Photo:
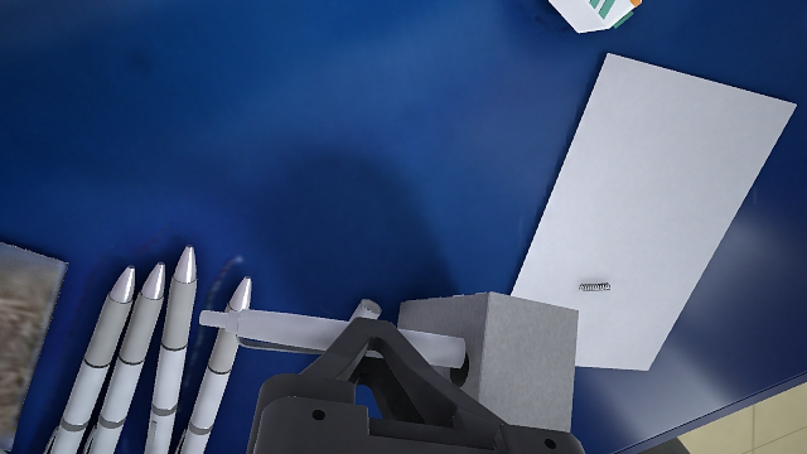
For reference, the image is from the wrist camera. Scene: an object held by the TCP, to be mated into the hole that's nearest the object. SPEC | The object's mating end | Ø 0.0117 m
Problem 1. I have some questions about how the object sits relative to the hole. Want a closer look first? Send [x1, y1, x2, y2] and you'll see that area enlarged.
[380, 290, 510, 420]
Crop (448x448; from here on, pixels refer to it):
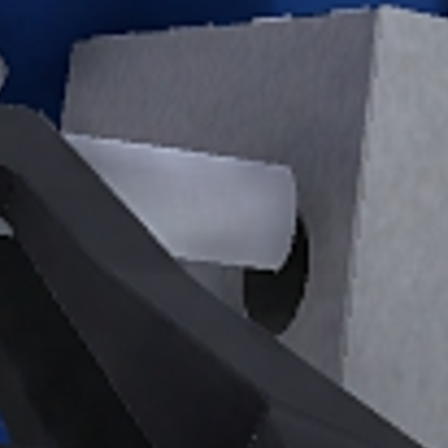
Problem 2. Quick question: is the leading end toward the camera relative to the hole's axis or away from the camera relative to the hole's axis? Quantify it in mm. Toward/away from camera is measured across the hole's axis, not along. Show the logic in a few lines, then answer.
Leading end at (279, 217), hole at (274, 268)
Gap along the axis ≈ 1.9 mm
Pushed straight in, it lands at (294, 220)
Its miss has a component of 13.9 px toward the camera
Scale that way ≈ 4.34 px/mm
Offset = 13.9 / 4.34 = 3.2 mm
Final answer: toward, 3.2 mm
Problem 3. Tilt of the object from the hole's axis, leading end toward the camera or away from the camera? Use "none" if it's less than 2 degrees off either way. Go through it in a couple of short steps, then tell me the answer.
Leading end at (279, 217)
10 mm back along its center line: (193, 206)
If it were straight, that would be at (199, 204)
The difference has a component of 6.9 px away from the camera
At about 4.02 px/mm, that's 6.9 / 4.02 = 1.7 mm
Its back end leans asin(1.7 / 10) = 10° that way, so its leading end points toward the camera
Final answer: toward
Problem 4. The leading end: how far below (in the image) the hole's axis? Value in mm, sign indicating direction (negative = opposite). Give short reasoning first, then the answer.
Leading end at (279, 217), hole at (274, 268)
Gap along the axis ≈ 1.9 mm
Pushed straight in, it lands at (294, 220)
Its miss has a component of 50.3 px up in the image
Scale that way ≈ 9.17 px/mm
Offset = 50.3 / 9.17 = 5.5 mm
Final answer: -5.5
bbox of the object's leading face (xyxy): [262, 166, 297, 270]
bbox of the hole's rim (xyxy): [242, 199, 309, 338]
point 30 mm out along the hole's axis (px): (28, 229)
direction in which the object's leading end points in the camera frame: [0.97, 0.17, 0.19]
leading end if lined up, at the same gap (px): (259, 265)
